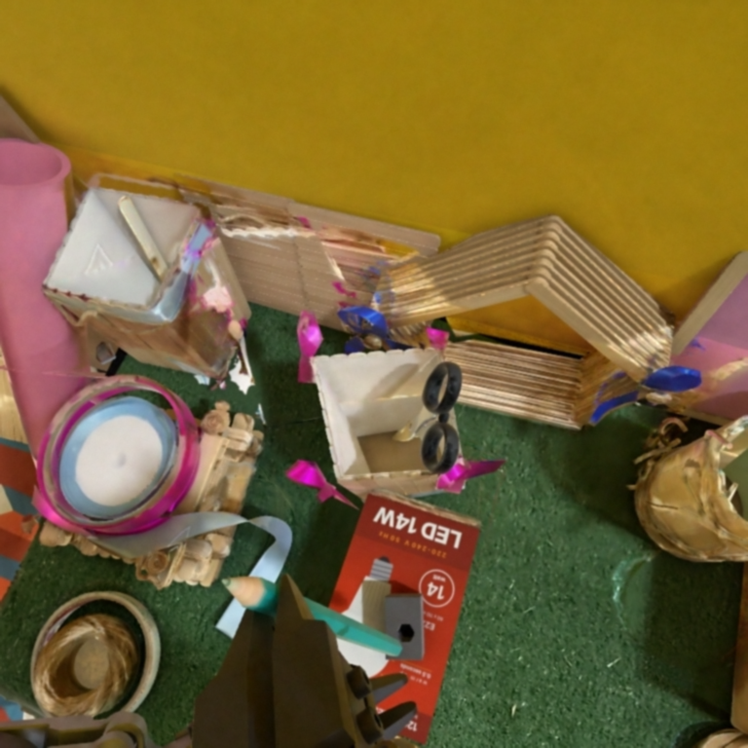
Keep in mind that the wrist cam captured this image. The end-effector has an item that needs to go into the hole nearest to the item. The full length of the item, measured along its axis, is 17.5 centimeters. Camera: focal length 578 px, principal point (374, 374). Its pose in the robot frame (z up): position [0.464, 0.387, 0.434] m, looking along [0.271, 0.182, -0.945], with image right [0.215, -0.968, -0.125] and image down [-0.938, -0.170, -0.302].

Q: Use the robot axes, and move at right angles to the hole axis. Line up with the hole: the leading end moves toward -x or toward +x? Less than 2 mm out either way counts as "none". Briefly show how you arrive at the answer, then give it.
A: Move to the right ≈ 2.8 mm, along [0.22, -0.98, 0.00]
Move toward the bottom of the picture ≈ -2.9 mm, along [-0.98, -0.22, 0.00]
x: 2.8 × 0.22 + -2.9 × -0.98 = 3.5 mm
Answer: +x
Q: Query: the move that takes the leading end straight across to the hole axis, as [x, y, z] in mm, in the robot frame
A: [3.5, -2.1, 0.0]
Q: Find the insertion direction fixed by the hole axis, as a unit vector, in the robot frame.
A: [0.00, 0.00, -1.00]
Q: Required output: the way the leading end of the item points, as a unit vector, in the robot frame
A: [-0.17, -0.16, -0.97]
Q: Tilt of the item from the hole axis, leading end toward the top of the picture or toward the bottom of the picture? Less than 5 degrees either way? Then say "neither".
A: down
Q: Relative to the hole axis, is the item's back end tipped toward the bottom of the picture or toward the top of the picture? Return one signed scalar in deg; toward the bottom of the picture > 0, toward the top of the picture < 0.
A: -12
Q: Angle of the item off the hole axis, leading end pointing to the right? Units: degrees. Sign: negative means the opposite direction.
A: 7
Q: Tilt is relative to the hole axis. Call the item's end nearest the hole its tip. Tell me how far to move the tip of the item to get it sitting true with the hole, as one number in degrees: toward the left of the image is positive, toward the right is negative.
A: 7°
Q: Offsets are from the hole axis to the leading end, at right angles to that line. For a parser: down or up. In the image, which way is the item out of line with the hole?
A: down
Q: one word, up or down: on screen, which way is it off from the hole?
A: down
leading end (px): (394, 648)
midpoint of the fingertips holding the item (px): (273, 585)
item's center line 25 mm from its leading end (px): (382, 643)
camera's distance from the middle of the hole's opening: 33.3 cm
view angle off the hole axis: 8 degrees
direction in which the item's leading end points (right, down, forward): [0.24, 0.48, 0.84]
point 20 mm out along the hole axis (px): (402, 638)
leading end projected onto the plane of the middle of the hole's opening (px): (400, 639)
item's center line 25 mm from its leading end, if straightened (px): (389, 656)
